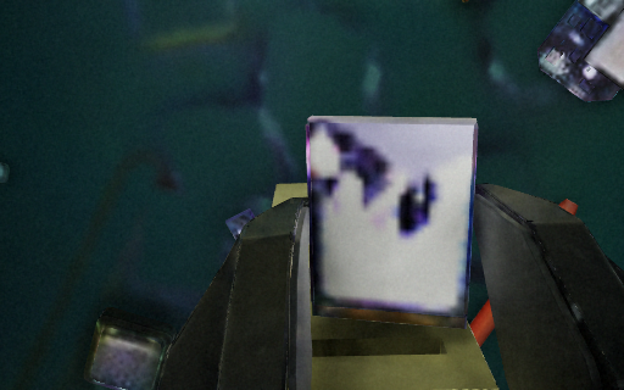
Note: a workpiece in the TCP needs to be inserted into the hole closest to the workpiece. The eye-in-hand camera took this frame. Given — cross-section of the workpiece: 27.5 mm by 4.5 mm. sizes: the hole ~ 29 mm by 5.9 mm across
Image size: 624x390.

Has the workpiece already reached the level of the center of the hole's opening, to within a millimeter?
No
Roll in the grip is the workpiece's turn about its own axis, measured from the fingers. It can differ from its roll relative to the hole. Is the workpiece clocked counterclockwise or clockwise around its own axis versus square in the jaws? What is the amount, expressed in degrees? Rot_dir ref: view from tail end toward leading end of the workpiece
11° clockwise
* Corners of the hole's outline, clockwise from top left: (287, 340), (441, 336), (447, 354), (286, 357)
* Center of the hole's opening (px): (365, 346)
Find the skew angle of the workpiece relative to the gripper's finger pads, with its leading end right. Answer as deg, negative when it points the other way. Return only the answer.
-1
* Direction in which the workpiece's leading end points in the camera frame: [0.02, 0.95, 0.30]
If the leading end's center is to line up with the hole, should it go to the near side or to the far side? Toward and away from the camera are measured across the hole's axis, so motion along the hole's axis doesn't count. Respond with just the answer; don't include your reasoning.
Far side
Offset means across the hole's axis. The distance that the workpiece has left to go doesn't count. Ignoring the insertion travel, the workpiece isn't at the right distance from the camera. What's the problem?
It's too close to the camera.
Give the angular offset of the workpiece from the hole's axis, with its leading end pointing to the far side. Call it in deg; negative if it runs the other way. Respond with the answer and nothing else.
0
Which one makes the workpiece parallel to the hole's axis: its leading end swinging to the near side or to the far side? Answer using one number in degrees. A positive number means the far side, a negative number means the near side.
0
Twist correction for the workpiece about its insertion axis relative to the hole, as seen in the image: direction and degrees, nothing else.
counterclockwise 12°
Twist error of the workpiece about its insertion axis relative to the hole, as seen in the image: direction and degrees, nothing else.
clockwise 12°
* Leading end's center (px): (388, 317)
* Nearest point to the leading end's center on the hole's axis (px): (365, 315)
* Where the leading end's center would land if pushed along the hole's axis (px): (387, 349)
